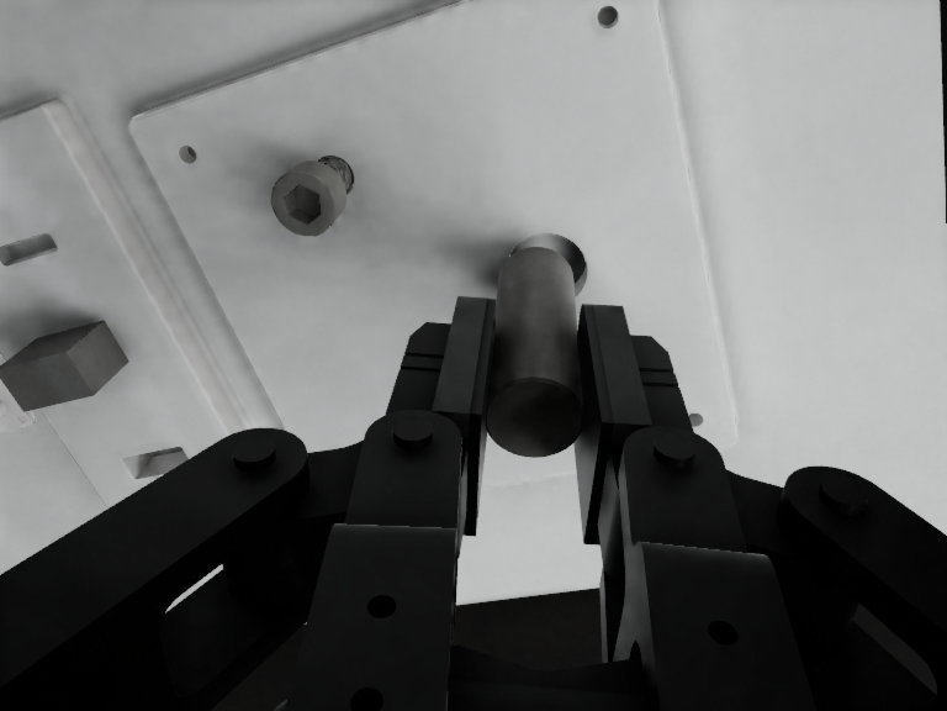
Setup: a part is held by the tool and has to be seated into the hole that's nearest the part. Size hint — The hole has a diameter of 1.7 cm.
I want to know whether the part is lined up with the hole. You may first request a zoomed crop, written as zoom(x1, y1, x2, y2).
zoom(370, 190, 640, 460)
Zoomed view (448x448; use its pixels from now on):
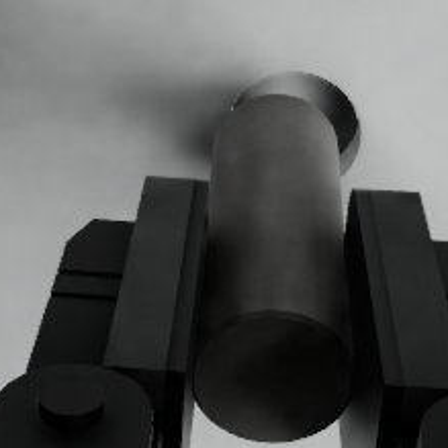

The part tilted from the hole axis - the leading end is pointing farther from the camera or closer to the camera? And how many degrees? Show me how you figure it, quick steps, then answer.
Leading end at [275, 149]
30 mm back along its center line: [273, 274]
If it were straight, that would be at [258, 264]
The difference has a component of 8.6 px farther from the camera
At about 8.01 px/mm, that's 8.6 / 8.01 = 1.1 mm
Its back end leans asin(1.1 / 30) = 2° that way, so its leading end points closer to the camera
Answer: closer, 2 degrees

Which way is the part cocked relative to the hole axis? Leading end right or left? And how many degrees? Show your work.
Leading end at [275, 149]
30 mm back along its center line: [273, 274]
If it were straight, that would be at [258, 264]
The difference has a component of 16.4 px right
At about 9.26 px/mm, that's 16.4 / 9.26 = 1.8 mm
Its back end leans asin(1.8 / 30) = 3° that way, so its leading end points left
Answer: left, 3 degrees

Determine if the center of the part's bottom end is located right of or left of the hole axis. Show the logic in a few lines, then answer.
Leading end at [275, 149], hole at [292, 135]
Gap along the axis ≈ 3.3 mm
Pushed straight in, it lands at [276, 139]
Its miss has a component of 15.3 px left
Scale that way ≈ 7.68 px/mm
Offset = 15.3 / 7.68 = 2.0 mm
Answer: left

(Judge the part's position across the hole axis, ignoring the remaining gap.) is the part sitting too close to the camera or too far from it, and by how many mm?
too far from the camera, 0.9 mm

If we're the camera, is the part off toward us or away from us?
away from us
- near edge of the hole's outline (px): [301, 72]
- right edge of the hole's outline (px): [359, 143]
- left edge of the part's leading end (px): [213, 143]
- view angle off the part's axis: 27 degrees
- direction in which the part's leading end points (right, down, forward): [0.08, -0.54, 0.84]
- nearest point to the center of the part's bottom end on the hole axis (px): [291, 145]
